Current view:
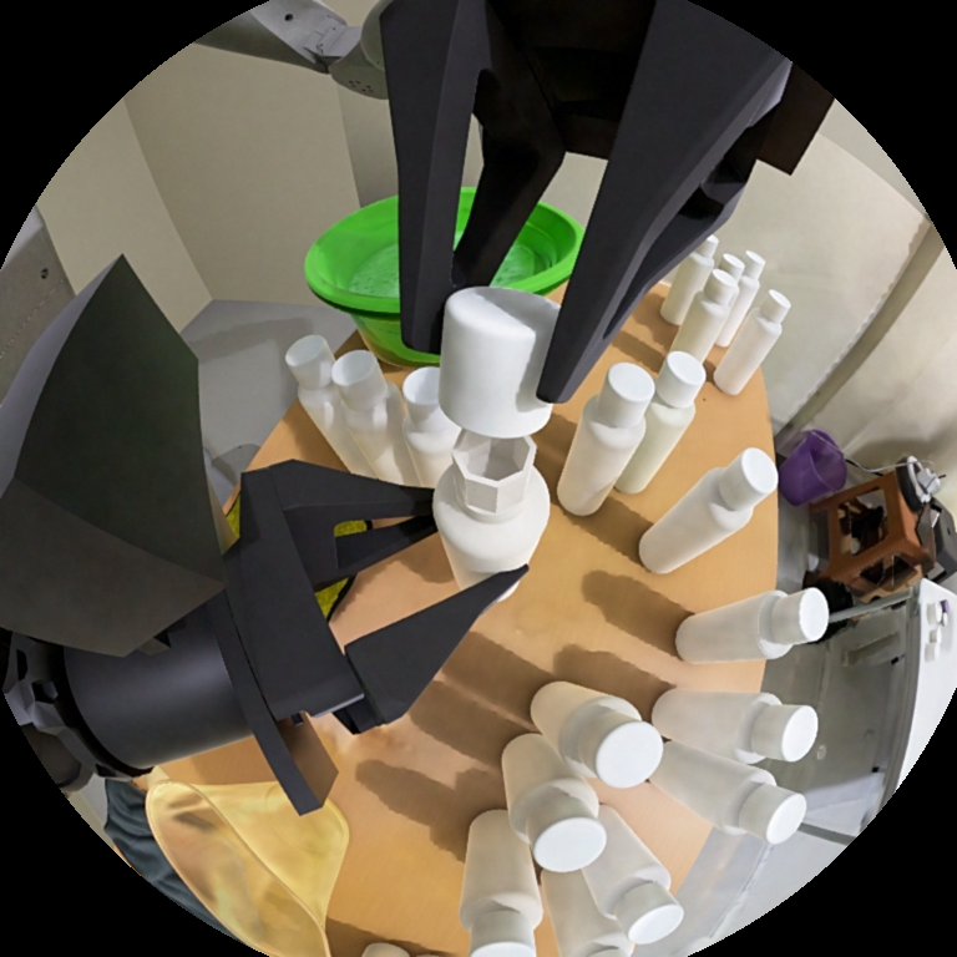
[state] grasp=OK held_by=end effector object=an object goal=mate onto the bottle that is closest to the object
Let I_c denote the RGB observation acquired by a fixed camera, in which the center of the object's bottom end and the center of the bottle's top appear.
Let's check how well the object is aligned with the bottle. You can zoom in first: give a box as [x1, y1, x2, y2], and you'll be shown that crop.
[320, 220, 620, 520]
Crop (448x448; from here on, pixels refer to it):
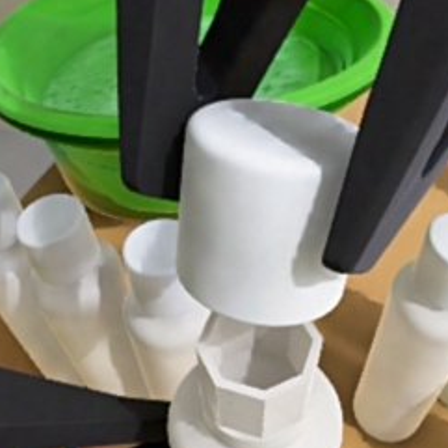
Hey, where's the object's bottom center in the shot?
(259, 271)
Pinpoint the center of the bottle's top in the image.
(258, 341)
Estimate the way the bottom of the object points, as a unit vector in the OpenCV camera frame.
[-0.12, 0.67, 0.74]
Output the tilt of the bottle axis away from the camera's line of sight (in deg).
33
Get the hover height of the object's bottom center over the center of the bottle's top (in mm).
9.4
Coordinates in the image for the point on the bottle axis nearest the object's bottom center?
(259, 306)
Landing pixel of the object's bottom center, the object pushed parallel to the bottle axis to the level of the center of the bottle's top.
(258, 308)
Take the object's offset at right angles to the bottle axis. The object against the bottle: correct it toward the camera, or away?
toward the camera
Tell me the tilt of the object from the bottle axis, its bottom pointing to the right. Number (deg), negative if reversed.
-7
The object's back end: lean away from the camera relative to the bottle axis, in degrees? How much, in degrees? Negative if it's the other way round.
15
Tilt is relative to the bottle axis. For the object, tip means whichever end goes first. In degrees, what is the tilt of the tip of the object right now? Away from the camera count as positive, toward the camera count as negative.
-15°
